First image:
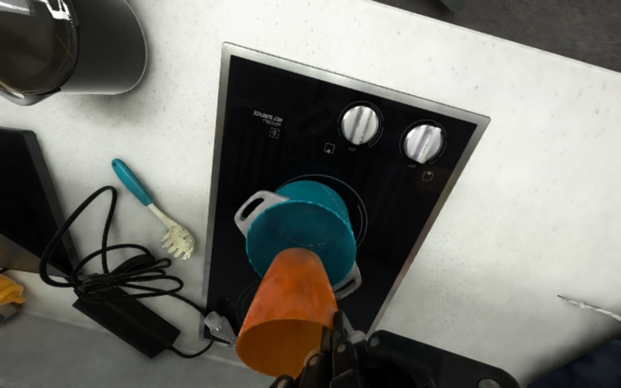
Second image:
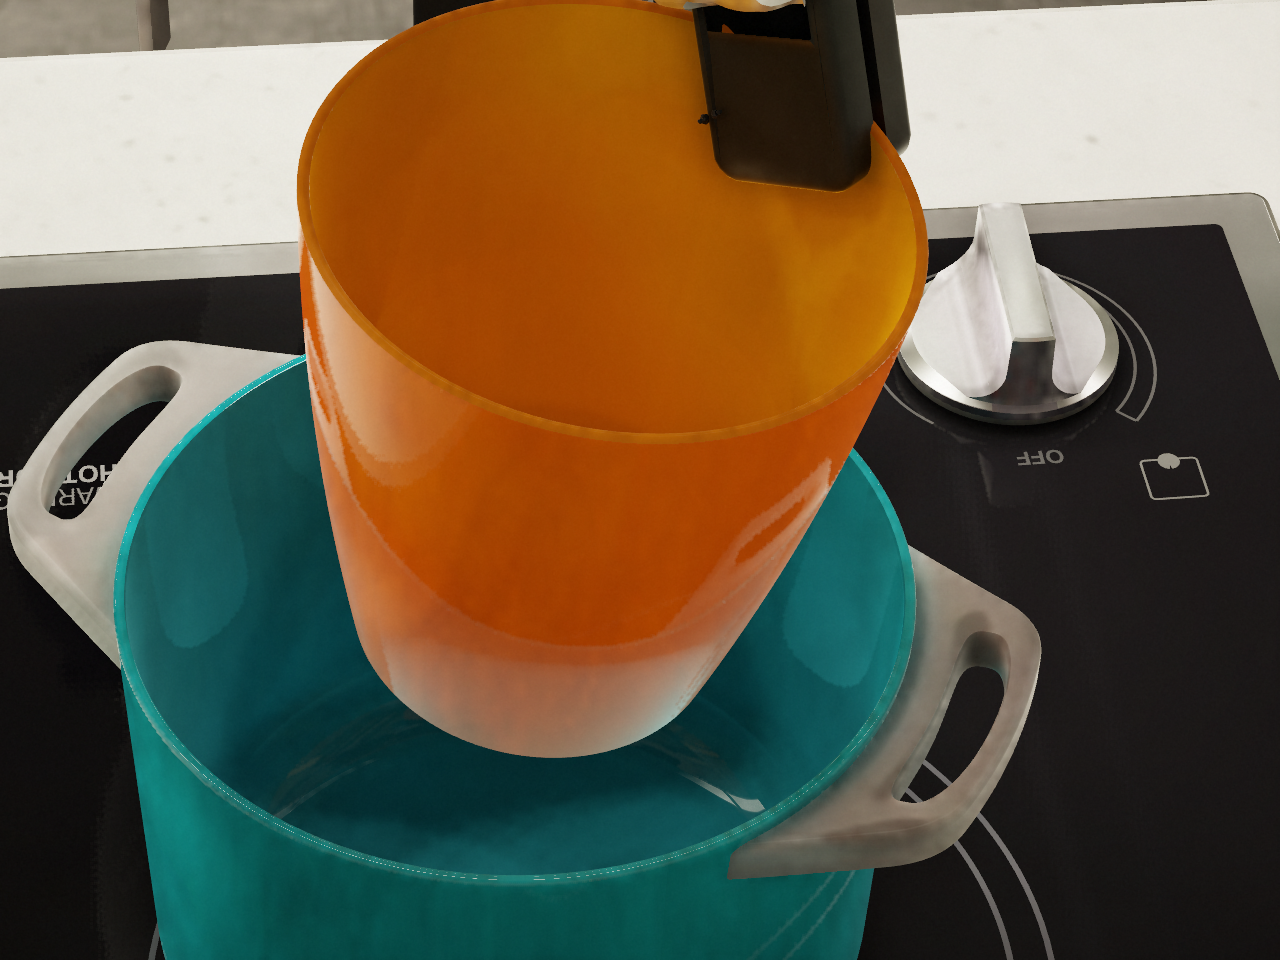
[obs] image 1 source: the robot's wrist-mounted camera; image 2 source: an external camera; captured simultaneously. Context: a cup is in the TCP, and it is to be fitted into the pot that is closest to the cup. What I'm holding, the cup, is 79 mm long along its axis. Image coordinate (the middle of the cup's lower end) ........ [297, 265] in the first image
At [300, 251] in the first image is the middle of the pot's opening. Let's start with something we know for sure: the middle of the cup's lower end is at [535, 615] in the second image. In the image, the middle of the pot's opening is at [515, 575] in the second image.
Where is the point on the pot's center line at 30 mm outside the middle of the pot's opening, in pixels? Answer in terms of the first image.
[295, 272]
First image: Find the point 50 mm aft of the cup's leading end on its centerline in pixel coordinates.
[294, 312]
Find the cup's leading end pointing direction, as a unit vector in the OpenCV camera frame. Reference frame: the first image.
[0.00, -0.47, 0.88]
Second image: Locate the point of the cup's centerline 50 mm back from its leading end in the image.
[583, 368]
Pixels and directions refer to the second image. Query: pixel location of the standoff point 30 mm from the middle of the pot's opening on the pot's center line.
[517, 419]
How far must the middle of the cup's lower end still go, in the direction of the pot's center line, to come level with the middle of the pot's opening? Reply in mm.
5.7 mm
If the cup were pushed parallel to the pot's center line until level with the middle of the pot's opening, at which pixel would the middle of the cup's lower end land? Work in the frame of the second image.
[534, 644]
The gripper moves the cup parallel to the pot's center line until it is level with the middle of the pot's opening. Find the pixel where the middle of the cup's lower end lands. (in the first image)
[298, 262]
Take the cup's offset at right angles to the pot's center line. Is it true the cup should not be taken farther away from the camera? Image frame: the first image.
Yes
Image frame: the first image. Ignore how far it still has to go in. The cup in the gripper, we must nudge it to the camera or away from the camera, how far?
To the camera, 13.8 mm.
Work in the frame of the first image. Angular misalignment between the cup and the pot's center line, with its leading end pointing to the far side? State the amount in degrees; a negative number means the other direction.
-5.8
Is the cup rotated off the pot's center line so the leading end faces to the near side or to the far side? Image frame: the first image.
Near side
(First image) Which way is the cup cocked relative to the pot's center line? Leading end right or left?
Left
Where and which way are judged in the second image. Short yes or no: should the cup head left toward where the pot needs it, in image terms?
Yes
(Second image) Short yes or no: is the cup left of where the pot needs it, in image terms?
No
